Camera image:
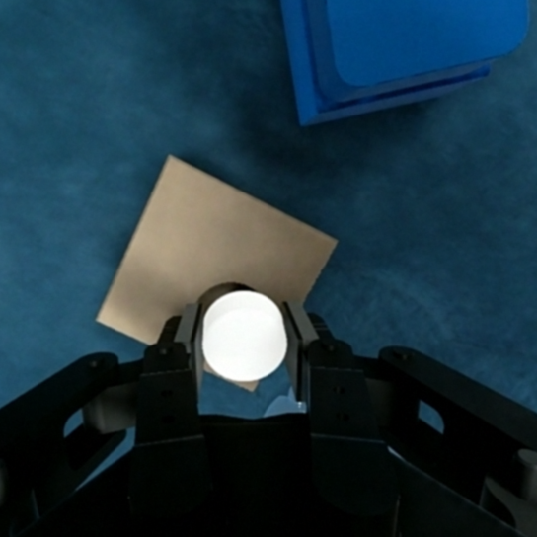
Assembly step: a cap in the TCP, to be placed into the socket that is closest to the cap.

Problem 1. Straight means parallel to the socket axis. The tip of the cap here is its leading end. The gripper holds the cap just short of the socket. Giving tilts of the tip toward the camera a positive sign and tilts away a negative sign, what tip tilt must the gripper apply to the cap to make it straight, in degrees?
-10°
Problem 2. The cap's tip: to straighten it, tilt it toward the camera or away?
Away, by 10°.
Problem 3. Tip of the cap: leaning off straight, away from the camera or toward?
Toward
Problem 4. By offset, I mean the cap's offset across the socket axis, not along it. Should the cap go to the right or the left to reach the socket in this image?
The left
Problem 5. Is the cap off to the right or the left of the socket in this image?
The right
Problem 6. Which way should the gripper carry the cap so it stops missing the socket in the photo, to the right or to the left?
It should carry it to the left.
